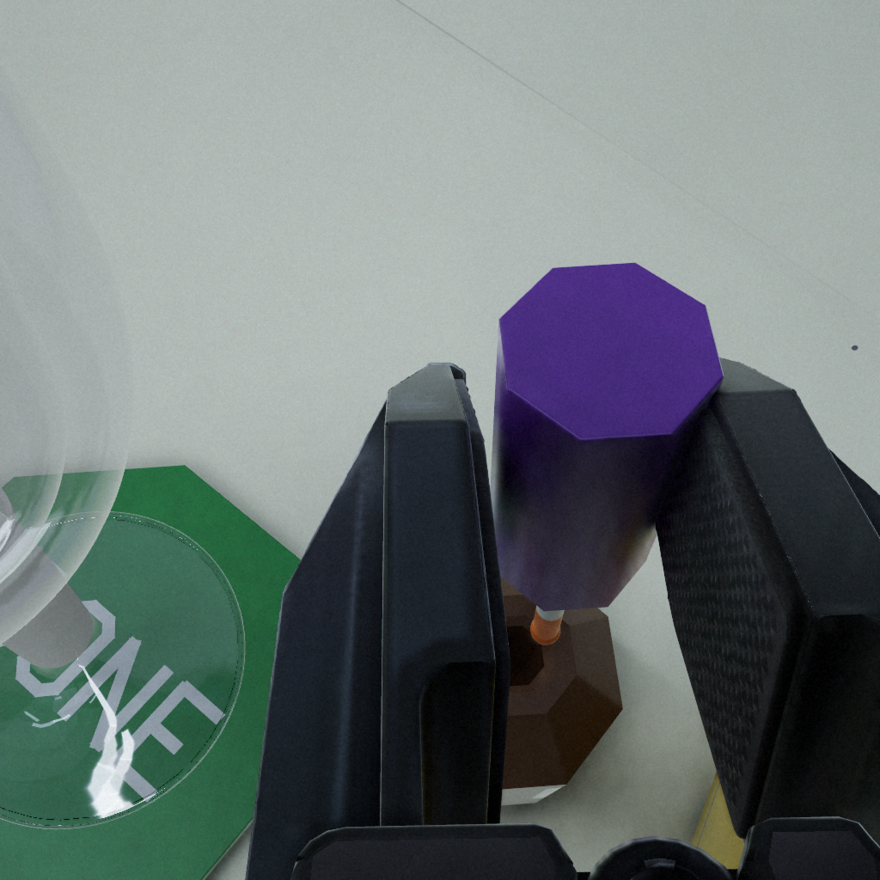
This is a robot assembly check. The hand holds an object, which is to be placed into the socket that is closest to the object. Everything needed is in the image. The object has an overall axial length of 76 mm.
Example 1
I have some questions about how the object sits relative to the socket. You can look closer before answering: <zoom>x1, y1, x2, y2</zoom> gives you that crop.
<zoom>360, 520, 620, 780</zoom>
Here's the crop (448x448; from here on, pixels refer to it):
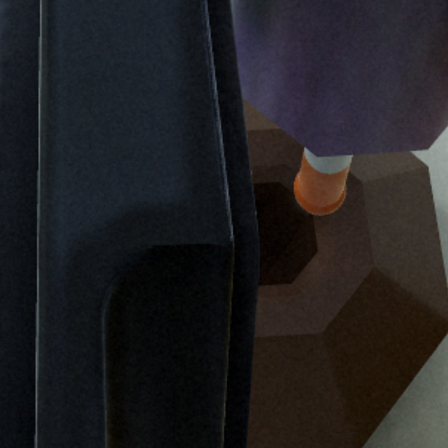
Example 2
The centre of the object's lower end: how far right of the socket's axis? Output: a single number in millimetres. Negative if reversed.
0
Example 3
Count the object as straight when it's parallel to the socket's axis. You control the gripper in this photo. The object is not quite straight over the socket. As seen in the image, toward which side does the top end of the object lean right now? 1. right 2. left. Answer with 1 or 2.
2
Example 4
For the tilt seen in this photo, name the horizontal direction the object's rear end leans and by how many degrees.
Left, 6°
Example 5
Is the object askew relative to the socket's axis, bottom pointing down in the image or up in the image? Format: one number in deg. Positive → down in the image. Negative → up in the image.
3
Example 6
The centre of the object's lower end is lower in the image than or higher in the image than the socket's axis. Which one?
lower
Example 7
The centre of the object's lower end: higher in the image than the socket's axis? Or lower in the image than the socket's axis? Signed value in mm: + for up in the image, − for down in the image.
-4
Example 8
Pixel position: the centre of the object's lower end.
(318, 196)
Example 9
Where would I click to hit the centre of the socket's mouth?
(266, 230)
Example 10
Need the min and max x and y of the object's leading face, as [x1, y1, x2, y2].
[294, 173, 342, 220]
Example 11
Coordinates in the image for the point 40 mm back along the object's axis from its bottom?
(360, 8)
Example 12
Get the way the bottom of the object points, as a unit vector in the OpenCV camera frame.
[0.02, 0.50, 0.87]
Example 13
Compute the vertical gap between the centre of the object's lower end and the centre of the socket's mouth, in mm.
29 mm
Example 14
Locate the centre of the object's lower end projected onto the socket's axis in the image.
(315, 152)
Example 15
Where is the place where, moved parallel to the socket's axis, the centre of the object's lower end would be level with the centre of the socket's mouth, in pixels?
(268, 268)
